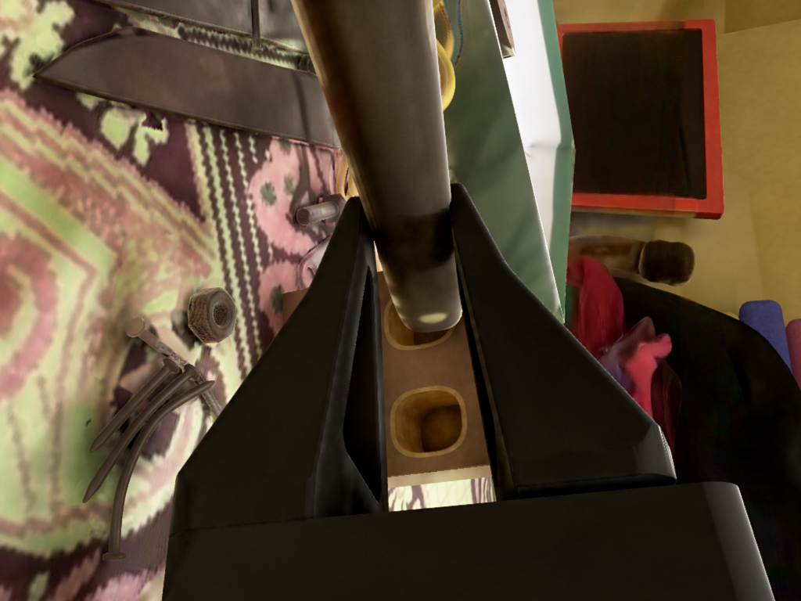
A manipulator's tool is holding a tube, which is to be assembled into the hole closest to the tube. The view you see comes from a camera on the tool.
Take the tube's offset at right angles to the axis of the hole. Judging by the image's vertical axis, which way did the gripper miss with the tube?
Up
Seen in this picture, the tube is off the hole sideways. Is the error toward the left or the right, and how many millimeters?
Toward the right, 4.9 mm
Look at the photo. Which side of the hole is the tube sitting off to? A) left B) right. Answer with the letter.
B
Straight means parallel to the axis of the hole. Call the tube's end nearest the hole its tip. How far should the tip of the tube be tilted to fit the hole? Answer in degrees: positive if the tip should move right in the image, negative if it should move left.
+15°
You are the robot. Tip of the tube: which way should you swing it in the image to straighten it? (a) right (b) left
a
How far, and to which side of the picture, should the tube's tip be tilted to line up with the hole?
15° to the right
